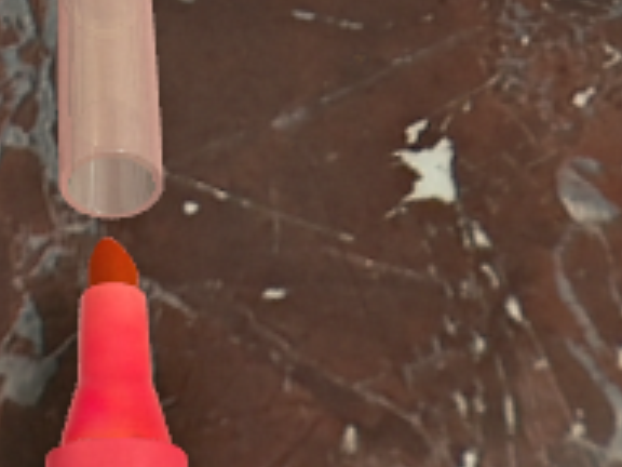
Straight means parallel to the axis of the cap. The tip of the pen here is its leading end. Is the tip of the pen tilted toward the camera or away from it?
away

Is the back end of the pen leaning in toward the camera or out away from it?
toward

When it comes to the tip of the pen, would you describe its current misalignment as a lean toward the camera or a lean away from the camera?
Away

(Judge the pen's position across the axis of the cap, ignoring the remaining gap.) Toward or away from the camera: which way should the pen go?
Away from the camera

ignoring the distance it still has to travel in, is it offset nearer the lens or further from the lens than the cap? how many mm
nearer the lens, 8 mm
